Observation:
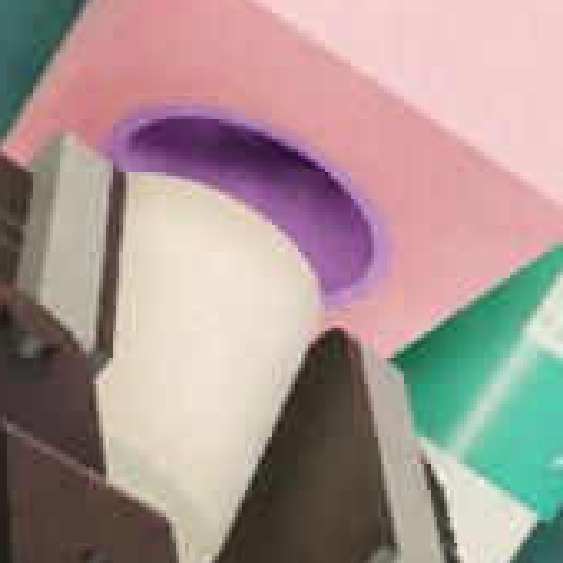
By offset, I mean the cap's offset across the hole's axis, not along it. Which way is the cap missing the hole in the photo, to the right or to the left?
It's missing it to the left.
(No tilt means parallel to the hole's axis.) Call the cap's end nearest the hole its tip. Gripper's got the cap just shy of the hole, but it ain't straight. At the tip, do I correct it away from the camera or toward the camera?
Toward
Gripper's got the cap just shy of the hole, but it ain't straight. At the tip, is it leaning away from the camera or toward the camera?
Away
